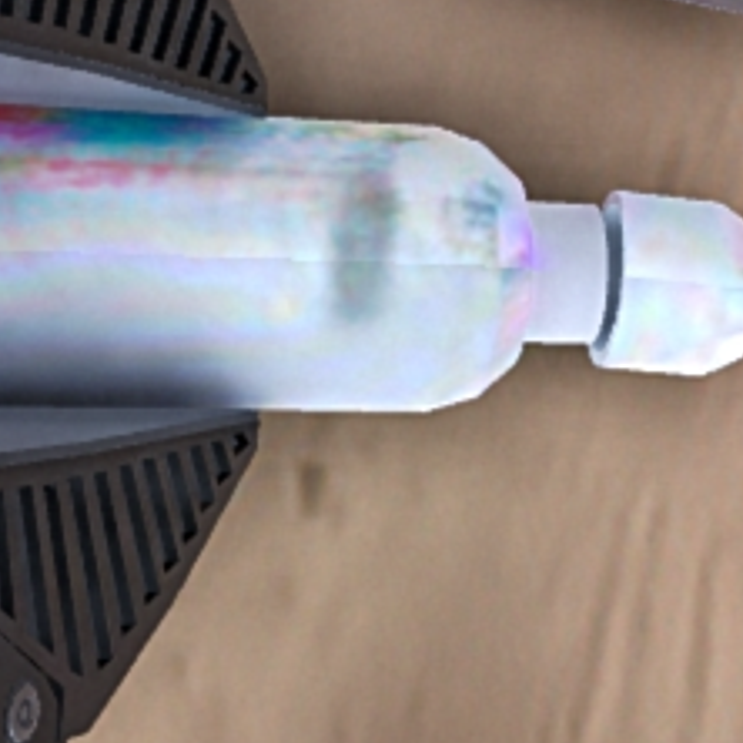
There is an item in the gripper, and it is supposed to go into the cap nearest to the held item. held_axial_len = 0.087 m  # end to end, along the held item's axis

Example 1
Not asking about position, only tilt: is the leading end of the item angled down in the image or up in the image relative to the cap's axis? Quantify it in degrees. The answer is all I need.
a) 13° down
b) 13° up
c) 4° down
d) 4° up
d
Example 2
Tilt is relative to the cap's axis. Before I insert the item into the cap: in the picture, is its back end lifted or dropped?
Dropped
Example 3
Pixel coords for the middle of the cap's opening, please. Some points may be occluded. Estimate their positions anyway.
x=605, y=278
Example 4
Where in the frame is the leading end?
x=591, y=273
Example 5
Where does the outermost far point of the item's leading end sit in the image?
x=576, y=272
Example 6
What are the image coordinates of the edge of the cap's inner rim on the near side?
x=622, y=279
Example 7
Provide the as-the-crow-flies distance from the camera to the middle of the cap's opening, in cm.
22.2 cm
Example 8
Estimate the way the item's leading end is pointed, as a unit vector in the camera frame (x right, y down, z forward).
[0.94, 0.01, 0.34]
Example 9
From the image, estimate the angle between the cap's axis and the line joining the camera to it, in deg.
78°
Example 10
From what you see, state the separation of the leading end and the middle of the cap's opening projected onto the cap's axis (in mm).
1.7 mm
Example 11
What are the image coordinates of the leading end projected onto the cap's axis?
x=591, y=276
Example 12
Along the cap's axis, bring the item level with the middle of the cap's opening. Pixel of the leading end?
x=605, y=275
